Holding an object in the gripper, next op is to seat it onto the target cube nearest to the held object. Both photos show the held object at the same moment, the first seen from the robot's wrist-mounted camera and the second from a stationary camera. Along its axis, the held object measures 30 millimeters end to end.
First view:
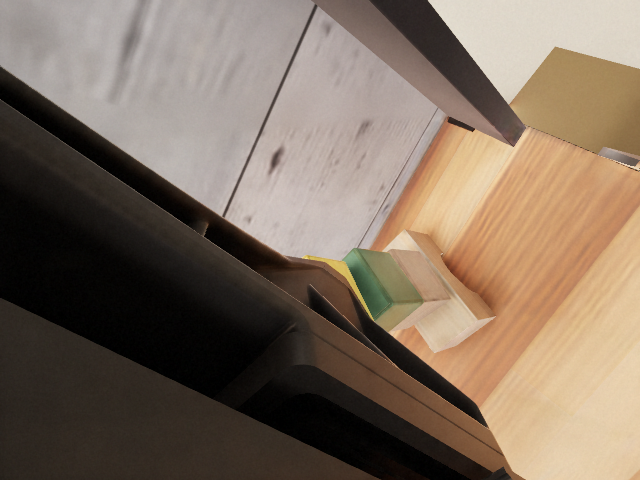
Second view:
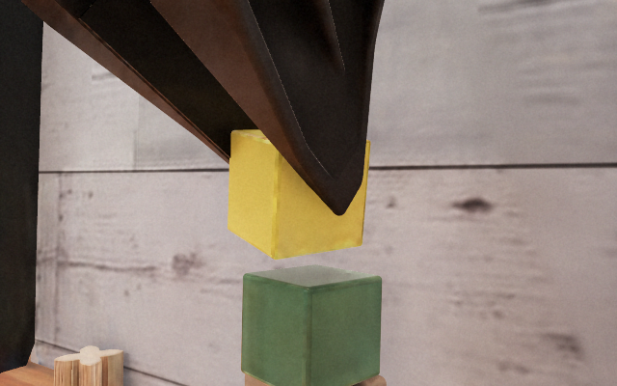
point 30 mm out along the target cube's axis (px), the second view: (314, 168)
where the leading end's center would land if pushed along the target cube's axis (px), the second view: (292, 272)
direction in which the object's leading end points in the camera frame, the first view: [0.48, 0.12, 0.87]
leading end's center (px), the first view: (331, 309)
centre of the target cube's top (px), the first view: (349, 295)

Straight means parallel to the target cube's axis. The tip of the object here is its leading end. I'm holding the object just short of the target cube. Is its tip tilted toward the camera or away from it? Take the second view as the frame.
Away from the camera.

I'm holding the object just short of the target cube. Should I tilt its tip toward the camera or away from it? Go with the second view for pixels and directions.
Toward the camera.

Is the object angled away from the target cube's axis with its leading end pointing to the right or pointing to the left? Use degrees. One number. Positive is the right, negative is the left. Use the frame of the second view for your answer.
-2

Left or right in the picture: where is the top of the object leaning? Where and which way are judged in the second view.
Right
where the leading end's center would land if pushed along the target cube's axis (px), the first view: (346, 308)

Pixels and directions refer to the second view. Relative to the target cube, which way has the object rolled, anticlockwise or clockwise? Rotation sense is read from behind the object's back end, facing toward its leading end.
clockwise
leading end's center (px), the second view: (293, 238)
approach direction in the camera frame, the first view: [0.65, 0.09, 0.76]
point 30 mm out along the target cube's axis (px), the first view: (300, 297)
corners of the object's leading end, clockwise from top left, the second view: (226, 230), (308, 221), (364, 246), (272, 261)
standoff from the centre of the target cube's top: 10.0 mm
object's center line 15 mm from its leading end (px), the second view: (296, 187)
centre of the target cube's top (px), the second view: (312, 274)

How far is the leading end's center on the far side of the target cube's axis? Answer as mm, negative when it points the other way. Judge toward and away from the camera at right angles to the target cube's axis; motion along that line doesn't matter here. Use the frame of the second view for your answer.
1.3

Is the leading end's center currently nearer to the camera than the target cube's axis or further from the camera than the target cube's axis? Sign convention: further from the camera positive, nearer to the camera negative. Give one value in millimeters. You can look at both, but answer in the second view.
1.3
